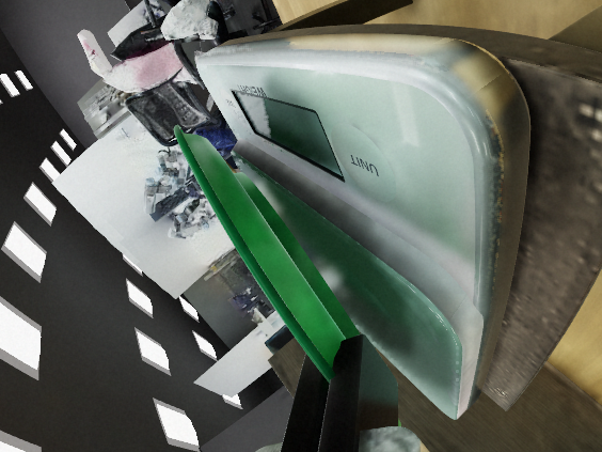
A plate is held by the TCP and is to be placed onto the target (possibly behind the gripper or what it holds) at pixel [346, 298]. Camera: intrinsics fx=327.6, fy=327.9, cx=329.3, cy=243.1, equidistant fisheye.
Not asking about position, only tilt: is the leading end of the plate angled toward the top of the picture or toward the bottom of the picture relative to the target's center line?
Down
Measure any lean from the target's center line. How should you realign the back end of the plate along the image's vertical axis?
Tilt it down
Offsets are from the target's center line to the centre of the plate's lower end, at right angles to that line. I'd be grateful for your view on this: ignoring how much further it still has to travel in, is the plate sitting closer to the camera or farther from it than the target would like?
closer
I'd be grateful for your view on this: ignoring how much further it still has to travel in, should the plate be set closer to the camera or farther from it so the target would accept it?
farther
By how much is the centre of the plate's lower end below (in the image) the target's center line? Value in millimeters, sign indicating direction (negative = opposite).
-20.4
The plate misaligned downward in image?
No
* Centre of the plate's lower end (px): [307, 277]
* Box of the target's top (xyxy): [222, 144, 459, 424]
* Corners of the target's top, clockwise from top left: [222, 144], [459, 329], [454, 424], [318, 289]
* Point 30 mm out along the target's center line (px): [302, 335]
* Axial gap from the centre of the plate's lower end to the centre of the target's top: 9.8 mm
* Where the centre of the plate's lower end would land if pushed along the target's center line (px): [323, 264]
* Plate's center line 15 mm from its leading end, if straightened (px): [283, 297]
